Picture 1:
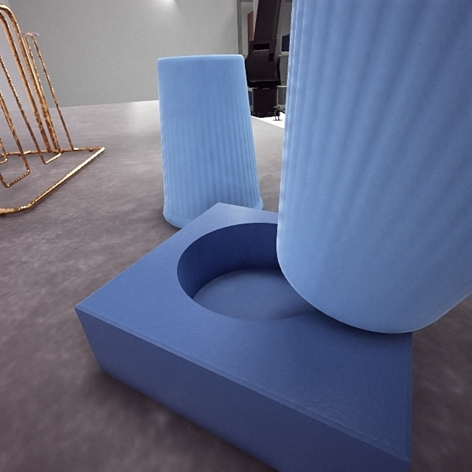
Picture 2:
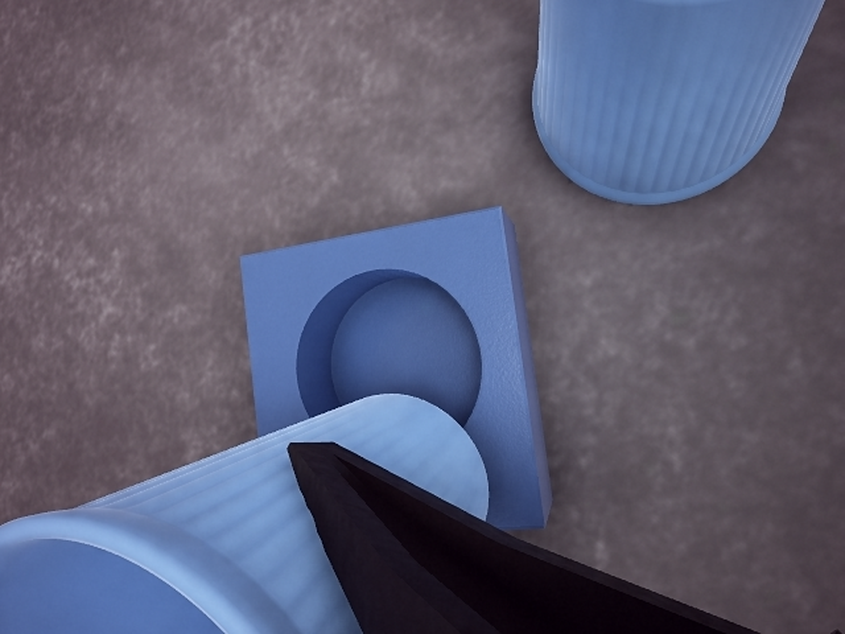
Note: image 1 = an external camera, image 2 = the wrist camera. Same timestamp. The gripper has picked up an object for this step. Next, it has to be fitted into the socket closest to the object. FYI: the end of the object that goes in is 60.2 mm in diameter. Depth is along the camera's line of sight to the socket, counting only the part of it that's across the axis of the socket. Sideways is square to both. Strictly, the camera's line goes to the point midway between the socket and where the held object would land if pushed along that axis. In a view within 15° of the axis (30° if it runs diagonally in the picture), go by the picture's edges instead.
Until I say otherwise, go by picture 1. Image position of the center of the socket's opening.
(258, 259)
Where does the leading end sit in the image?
(356, 262)
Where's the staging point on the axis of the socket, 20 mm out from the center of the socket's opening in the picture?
(258, 213)
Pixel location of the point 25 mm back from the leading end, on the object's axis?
(386, 200)
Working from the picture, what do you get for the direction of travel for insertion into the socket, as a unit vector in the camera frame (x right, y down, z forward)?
[0.04, 0.87, 0.50]
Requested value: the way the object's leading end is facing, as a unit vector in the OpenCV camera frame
[-0.07, 0.75, 0.65]
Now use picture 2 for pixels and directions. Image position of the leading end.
(402, 479)
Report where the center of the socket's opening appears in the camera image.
(384, 366)
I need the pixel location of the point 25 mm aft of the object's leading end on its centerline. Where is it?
(365, 518)
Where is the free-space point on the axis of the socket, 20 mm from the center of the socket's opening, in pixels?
(360, 369)
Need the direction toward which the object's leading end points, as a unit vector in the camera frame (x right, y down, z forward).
[0.36, -0.16, 0.92]
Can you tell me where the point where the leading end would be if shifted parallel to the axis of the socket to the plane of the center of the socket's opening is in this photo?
(409, 474)
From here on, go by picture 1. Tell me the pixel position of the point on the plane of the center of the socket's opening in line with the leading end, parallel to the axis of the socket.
(353, 277)
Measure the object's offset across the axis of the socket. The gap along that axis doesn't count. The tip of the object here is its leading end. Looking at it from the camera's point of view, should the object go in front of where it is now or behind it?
behind
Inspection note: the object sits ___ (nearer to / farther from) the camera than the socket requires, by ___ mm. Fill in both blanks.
Nearer to, 4.3 mm
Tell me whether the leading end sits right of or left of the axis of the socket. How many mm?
34.3 mm right
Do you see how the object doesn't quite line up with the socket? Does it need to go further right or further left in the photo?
It needs to go further left.
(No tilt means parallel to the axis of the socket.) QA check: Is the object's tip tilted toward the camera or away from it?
The tip is tilted 9° away from the camera.
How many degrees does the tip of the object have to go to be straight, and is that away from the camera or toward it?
9°, toward the camera
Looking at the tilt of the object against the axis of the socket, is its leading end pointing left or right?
left
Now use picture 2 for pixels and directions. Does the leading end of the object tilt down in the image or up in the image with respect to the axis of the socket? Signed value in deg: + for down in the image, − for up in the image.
-9
